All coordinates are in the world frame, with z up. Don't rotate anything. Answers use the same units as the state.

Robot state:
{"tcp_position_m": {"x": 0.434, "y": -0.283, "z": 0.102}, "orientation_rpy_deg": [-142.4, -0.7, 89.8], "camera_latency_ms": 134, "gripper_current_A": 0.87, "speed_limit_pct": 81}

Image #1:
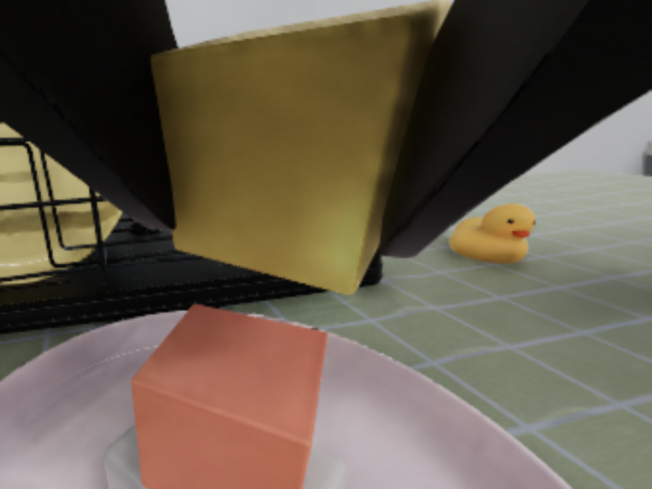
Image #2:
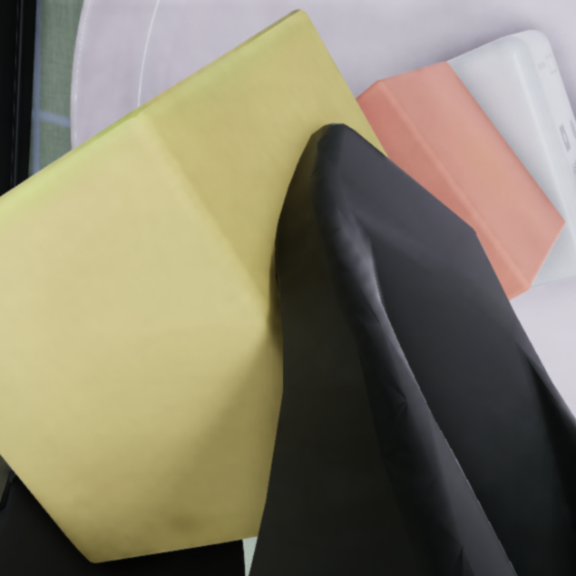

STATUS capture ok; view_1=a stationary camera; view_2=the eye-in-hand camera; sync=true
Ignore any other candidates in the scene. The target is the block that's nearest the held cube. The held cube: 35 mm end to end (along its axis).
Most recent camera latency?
134 ms

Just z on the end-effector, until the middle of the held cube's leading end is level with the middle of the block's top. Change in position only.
{"x": 0.000, "y": 0.000, "z": -0.026}

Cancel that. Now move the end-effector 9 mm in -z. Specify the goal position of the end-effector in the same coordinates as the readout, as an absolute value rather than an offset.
{"x": 0.434, "y": -0.283, "z": 0.093}
